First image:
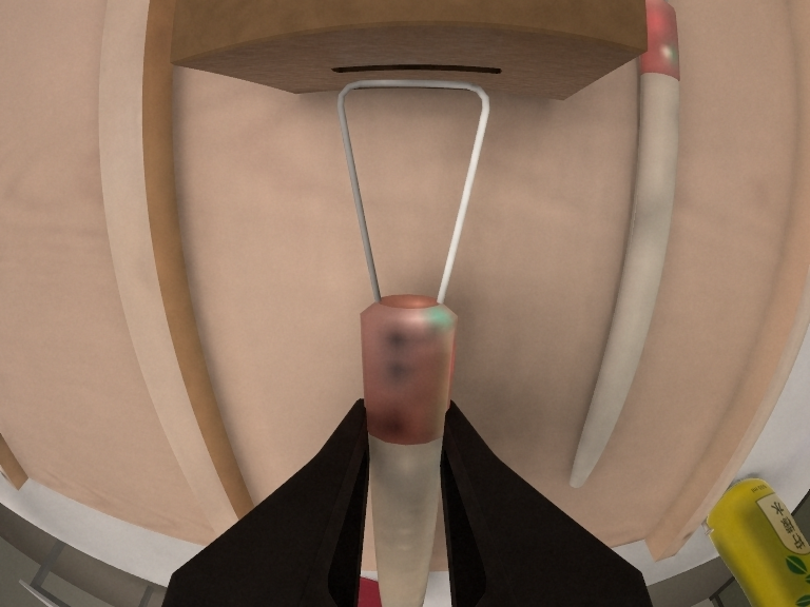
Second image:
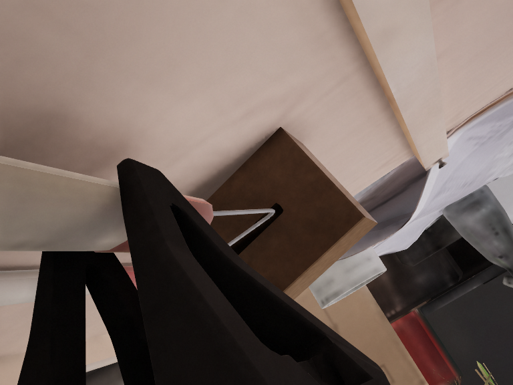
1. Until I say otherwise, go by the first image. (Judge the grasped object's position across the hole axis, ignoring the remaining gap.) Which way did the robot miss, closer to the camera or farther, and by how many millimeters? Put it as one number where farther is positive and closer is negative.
+1.2 mm
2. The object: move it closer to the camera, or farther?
Closer
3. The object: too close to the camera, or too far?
Too far
